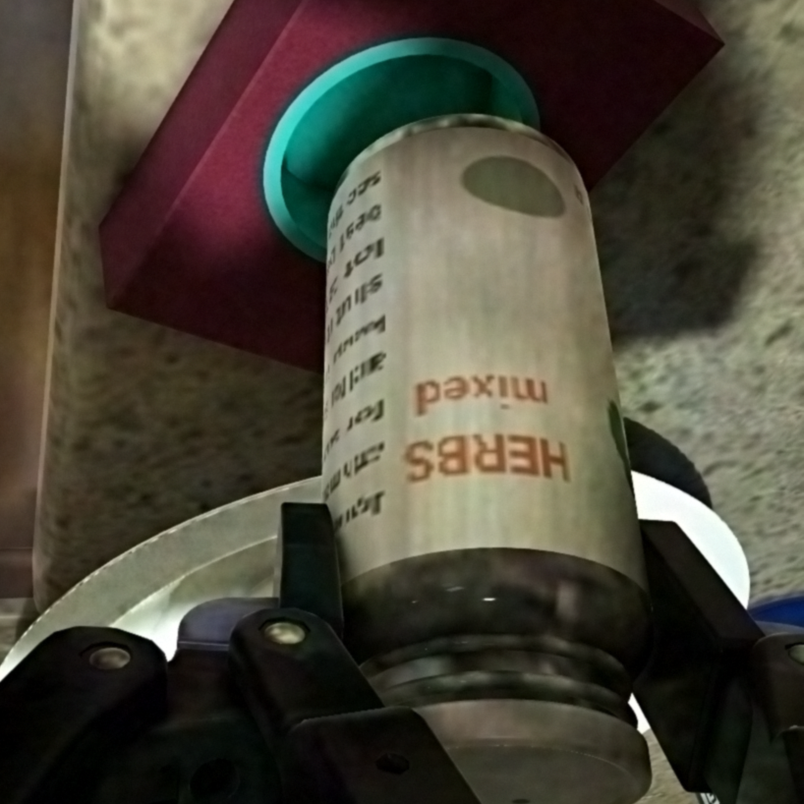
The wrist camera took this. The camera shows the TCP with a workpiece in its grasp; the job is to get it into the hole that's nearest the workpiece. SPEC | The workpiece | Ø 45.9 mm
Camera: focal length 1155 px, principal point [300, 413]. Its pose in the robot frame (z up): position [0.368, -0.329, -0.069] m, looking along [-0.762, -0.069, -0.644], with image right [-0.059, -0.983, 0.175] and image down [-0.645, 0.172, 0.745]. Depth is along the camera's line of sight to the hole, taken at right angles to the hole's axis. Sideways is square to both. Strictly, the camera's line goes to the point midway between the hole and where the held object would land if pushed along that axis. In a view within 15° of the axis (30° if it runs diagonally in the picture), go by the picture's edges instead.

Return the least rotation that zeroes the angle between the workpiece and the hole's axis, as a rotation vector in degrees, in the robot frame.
[12, 6, 0]
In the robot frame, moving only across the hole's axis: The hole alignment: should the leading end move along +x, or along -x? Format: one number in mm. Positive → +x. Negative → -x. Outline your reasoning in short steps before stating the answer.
Move right ≈ -6.4 mm, along [0.31, -0.95, 0.00]
Move to the far side ≈ -1.5 mm, along [-0.95, -0.31, 0.00]
x: -6.4 × 0.31 + -1.5 × -0.95 = -0.6 mm
So: -0.6
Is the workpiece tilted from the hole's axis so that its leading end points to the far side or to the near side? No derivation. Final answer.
Near side
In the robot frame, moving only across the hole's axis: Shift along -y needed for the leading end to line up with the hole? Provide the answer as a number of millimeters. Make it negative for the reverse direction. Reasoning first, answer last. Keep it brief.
Move right ≈ -6.4 mm, along [0.31, -0.95, 0.00]
Move to the far side ≈ -1.5 mm, along [-0.95, -0.31, 0.00]
y: -6.4 × -0.95 + -1.5 × -0.31 = 6.5 mm
So: -6.5
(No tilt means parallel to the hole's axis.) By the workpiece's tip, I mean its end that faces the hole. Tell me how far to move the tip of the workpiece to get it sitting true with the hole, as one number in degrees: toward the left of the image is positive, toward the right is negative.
13°
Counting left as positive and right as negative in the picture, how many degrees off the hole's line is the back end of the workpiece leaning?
13°
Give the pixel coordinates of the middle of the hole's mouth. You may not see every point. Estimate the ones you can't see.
[402, 165]
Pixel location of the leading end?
[455, 202]
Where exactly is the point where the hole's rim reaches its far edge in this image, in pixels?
[437, 248]
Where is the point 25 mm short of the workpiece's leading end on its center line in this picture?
[462, 309]
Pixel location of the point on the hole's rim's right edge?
[520, 114]
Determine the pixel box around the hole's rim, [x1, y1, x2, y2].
[280, 55, 522, 260]
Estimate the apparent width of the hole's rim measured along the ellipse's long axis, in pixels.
252
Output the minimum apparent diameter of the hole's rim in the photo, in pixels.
193
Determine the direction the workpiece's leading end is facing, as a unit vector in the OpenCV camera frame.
[0.03, -0.82, 0.57]
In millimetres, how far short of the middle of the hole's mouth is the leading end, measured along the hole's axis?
13.4 mm
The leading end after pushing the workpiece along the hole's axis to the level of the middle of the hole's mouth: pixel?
[436, 157]
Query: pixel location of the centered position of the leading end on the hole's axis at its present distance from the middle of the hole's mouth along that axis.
[420, 210]
